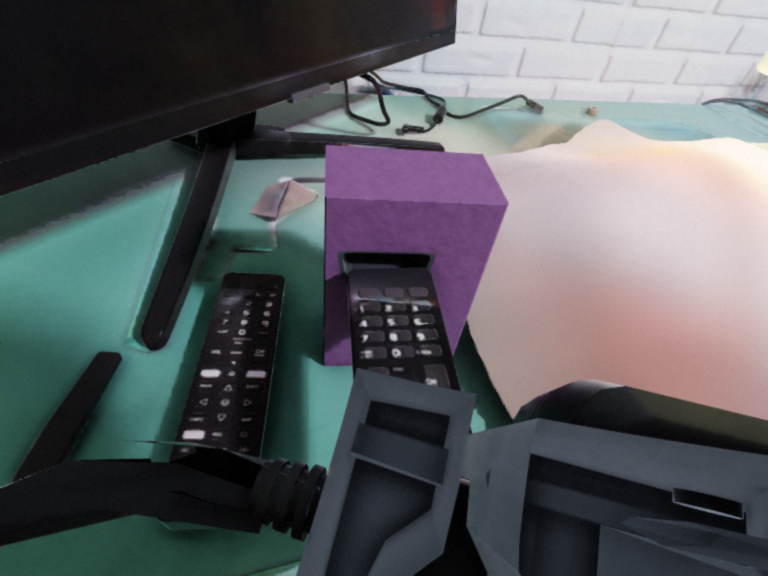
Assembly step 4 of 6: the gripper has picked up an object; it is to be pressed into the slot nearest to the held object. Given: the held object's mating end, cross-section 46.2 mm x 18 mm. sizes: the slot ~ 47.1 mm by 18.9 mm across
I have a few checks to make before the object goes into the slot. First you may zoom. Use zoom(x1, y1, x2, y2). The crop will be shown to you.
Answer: zoom(320, 240, 510, 430)
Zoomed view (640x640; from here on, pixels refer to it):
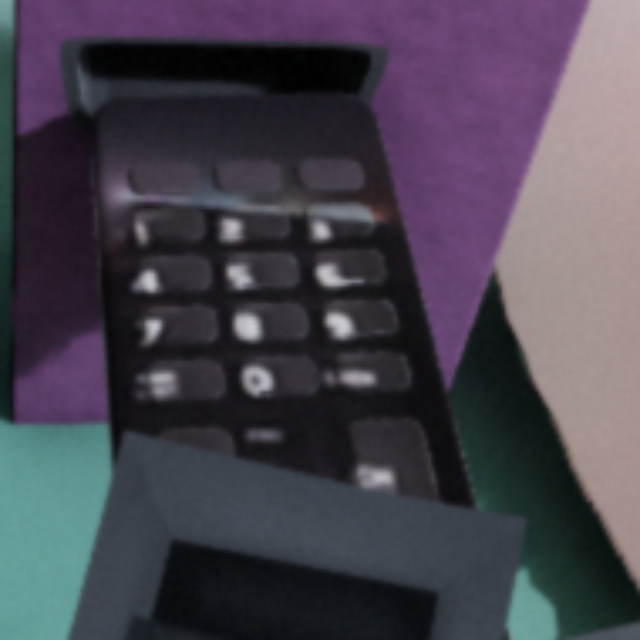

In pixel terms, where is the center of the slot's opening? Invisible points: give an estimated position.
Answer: [221, 89]

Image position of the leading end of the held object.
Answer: [228, 125]

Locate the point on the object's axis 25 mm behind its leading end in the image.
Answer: [246, 244]

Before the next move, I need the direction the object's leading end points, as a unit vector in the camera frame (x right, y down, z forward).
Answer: [-0.11, -0.74, 0.67]

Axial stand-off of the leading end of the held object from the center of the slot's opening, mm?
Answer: 2.4 mm

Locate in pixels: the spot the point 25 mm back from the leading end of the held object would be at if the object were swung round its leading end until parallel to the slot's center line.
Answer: [244, 238]

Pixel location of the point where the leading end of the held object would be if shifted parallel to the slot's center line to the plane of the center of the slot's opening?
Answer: [227, 115]

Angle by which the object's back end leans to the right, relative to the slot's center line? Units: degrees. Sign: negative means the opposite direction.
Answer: 1

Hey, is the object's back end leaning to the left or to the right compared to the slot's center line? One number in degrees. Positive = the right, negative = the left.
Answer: 1

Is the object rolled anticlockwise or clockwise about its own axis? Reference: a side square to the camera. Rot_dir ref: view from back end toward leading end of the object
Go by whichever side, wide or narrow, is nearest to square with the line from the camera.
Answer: clockwise

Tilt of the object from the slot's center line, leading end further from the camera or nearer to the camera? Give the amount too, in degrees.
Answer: 3° nearer

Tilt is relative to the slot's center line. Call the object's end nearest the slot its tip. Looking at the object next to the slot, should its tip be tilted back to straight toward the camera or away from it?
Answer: Its tip should be tilted back away from the camera.

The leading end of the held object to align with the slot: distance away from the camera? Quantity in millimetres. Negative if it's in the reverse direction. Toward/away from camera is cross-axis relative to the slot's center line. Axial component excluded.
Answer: -6.0

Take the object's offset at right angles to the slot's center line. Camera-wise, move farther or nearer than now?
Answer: Nearer

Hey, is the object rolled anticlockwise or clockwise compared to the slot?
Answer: anticlockwise

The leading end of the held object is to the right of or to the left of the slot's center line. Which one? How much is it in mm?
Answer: 0.3 mm right
